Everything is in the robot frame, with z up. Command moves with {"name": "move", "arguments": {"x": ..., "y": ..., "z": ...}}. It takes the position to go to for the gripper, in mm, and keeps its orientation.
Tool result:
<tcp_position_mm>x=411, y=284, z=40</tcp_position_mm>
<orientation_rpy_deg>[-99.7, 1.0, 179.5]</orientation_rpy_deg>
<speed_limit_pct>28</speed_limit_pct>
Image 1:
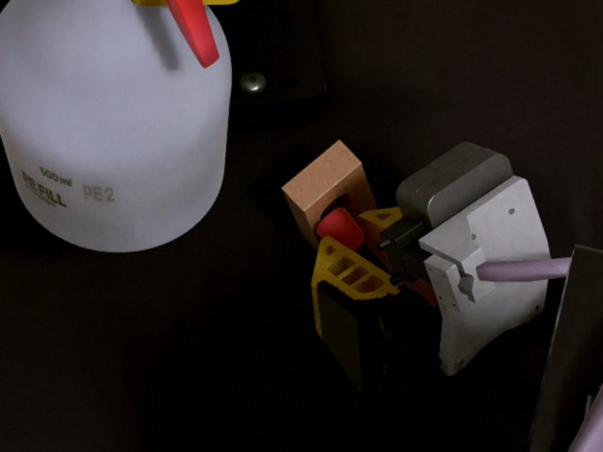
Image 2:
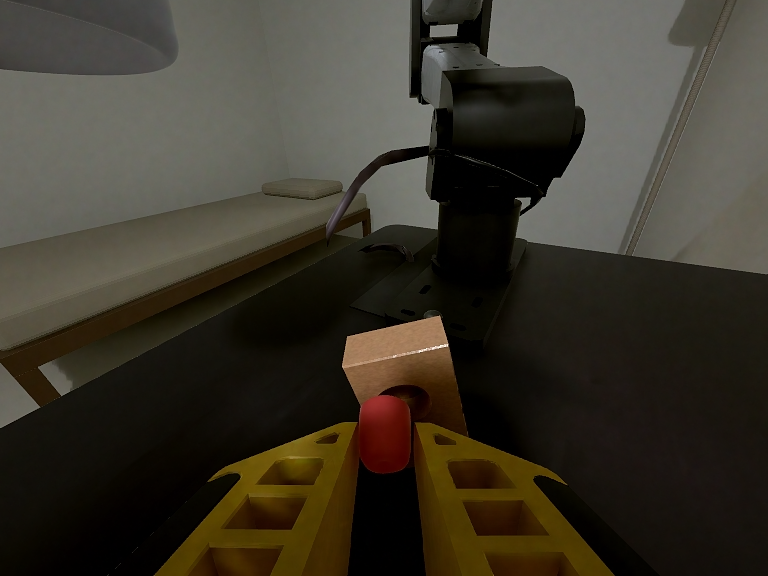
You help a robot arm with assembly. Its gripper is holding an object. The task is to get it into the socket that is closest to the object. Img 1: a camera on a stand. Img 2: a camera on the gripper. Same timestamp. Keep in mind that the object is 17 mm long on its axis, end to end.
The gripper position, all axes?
x=411, y=284, z=40

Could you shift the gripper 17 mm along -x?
{"name": "move", "arguments": {"x": 394, "y": 284, "z": 40}}
